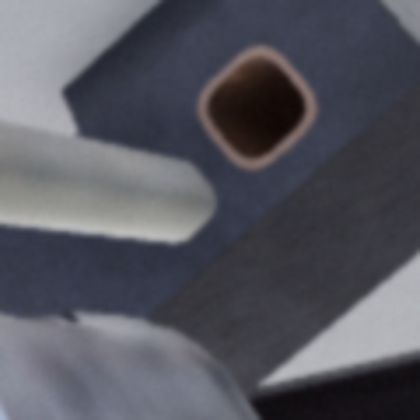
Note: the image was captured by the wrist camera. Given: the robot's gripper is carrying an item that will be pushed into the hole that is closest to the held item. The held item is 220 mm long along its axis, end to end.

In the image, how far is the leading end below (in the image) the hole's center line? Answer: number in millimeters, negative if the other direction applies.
+9.0

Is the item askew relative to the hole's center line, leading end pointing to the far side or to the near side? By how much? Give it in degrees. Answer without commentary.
Near side, 3°

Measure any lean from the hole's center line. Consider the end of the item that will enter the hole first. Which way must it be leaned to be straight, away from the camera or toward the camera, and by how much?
Away from the camera, 3°
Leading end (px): (182, 202)
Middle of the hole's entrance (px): (255, 107)
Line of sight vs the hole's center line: 22°
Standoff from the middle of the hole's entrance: 9.6 mm
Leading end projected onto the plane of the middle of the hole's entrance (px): (227, 211)
